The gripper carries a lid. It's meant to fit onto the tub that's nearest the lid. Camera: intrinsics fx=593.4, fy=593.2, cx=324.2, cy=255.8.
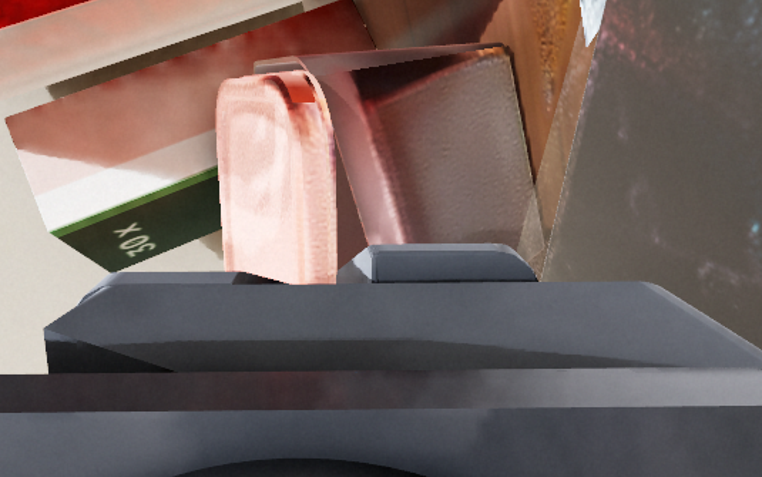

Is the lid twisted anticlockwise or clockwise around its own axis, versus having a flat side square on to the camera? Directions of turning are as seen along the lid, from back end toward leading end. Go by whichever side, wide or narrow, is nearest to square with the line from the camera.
Clockwise

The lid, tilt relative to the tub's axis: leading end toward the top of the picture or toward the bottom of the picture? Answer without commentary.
Down

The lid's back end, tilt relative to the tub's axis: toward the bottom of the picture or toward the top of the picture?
Up

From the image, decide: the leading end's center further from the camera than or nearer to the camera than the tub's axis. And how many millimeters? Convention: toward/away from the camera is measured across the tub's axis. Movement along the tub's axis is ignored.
Can't tell exactly from this view: somewhere between 8.0 mm nearer and 4.0 mm further. I'd look again from closer, or from another side.

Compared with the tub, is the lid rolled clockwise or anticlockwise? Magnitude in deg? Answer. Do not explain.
1° anticlockwise

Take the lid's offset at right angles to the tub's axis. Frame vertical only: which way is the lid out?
Toward the bottom

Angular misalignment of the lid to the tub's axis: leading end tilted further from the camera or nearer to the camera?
Further

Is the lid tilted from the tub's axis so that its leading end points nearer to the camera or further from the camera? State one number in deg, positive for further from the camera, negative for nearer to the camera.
10

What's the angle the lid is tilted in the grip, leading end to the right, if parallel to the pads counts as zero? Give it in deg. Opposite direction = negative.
70

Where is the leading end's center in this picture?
(277, 241)

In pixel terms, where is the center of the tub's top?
(318, 201)

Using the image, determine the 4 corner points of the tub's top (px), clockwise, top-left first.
(247, 61), (310, 51), (413, 388), (322, 279)

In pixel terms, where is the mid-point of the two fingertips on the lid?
(318, 306)

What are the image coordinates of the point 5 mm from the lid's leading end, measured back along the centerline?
(262, 242)

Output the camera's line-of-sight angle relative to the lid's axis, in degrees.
75

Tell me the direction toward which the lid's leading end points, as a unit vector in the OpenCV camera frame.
[0.94, -0.10, 0.32]

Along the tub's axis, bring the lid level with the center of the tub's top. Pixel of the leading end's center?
(329, 220)

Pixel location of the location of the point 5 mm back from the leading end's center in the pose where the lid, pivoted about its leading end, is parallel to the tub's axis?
(263, 247)

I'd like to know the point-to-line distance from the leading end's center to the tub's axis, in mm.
9.8
